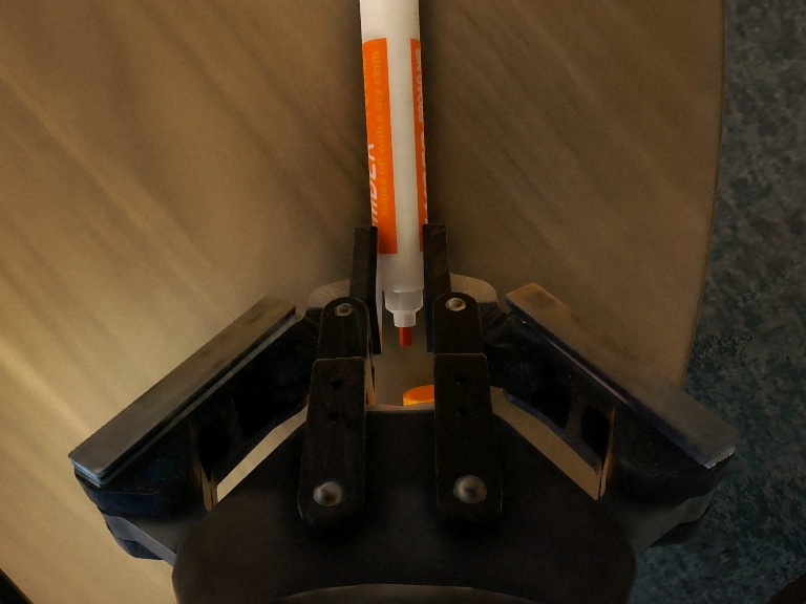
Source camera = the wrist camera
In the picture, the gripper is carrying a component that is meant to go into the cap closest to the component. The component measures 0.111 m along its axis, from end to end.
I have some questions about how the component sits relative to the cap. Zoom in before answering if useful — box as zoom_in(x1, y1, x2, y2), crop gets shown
zoom_in(280, 210, 510, 440)
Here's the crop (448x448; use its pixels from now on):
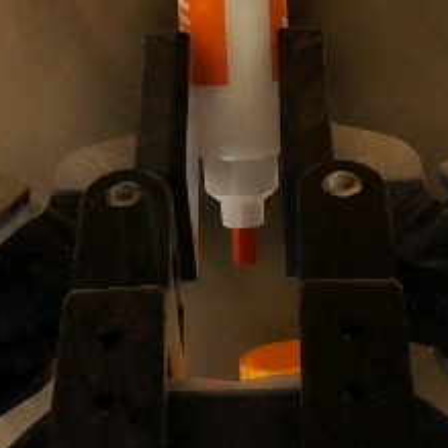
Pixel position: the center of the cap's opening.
[284, 355]
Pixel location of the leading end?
[245, 264]
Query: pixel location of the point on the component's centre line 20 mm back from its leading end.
[239, 147]
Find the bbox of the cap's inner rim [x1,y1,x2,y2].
[247, 343, 321, 368]
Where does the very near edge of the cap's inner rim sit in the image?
[286, 367]
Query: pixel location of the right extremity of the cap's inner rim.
[321, 350]
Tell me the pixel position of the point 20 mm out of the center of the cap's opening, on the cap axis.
[269, 243]
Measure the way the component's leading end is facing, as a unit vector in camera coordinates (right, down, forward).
[0.05, 0.98, 0.18]
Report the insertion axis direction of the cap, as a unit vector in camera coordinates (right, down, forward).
[0.13, 0.98, 0.18]
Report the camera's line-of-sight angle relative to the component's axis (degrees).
76
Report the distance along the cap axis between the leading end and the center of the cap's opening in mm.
17.5 mm
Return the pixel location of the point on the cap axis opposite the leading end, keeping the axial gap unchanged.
[271, 257]
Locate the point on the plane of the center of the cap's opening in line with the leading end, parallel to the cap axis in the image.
[258, 362]
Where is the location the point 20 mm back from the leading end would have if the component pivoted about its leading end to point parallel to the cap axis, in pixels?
[229, 148]
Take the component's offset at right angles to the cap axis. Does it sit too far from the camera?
No.
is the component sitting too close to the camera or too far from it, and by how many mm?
too close to the camera, 2.0 mm
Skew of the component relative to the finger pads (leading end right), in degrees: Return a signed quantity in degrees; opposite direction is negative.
0
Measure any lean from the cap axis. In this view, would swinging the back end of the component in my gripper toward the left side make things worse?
No
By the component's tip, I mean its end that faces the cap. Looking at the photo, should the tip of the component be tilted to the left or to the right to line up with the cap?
To the right.
